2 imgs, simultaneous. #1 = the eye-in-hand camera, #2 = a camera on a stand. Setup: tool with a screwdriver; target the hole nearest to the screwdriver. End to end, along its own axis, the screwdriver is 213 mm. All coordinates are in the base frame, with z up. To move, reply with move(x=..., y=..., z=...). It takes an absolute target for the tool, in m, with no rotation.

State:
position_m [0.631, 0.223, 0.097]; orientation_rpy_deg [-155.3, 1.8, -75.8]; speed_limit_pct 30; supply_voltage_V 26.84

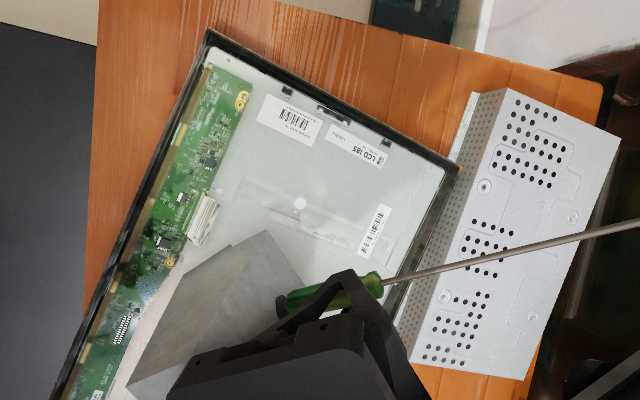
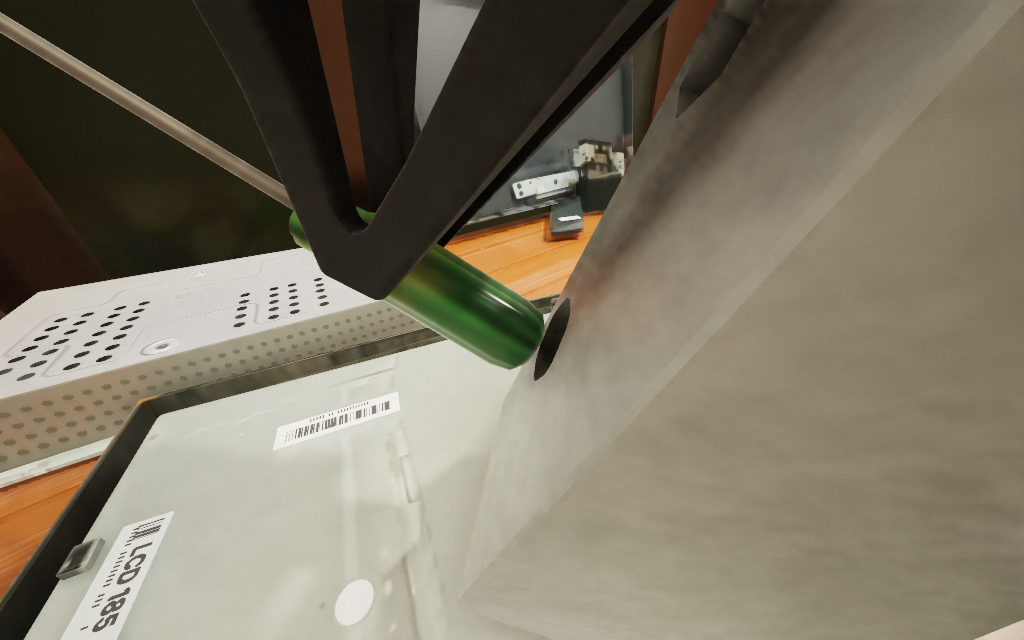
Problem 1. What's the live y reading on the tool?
0.223
